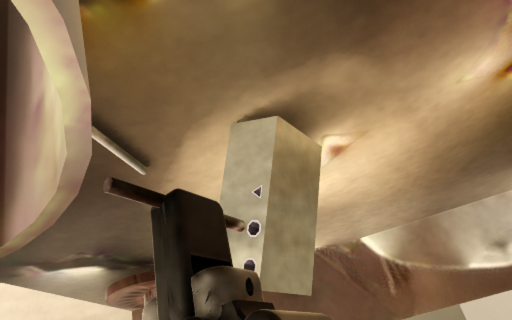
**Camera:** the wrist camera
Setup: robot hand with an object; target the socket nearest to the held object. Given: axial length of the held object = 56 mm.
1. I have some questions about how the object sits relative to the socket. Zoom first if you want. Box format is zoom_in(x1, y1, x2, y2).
zoom_in(220, 180, 320, 280)
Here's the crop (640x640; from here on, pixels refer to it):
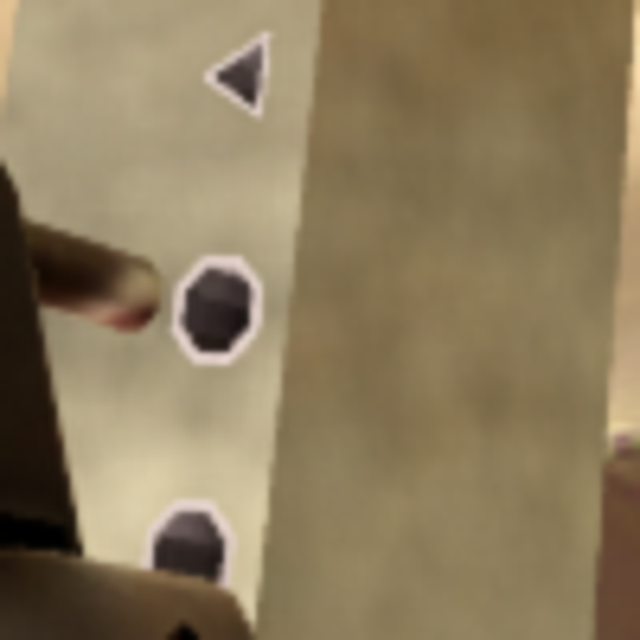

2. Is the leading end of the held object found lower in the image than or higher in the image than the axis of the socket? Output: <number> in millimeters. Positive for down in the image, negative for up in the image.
0.6

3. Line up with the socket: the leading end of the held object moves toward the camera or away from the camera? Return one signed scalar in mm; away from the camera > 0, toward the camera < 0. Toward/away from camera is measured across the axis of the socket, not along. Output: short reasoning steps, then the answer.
Leading end at [134, 295], socket at [217, 309]
Gap along the axis ≈ 13.9 mm
Pushed straight in, it lands at [274, 335]
Its miss has a component of 62.2 px toward the camera
Scale that way ≈ 12.8 px/mm
Offset = 62.2 / 12.8 = 4.9 mm
=> 4.9
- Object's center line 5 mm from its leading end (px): [77, 277]
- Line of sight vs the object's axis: 42 degrees
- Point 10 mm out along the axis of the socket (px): [117, 279]
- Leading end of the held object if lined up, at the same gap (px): [76, 267]
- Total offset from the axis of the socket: 4.9 mm
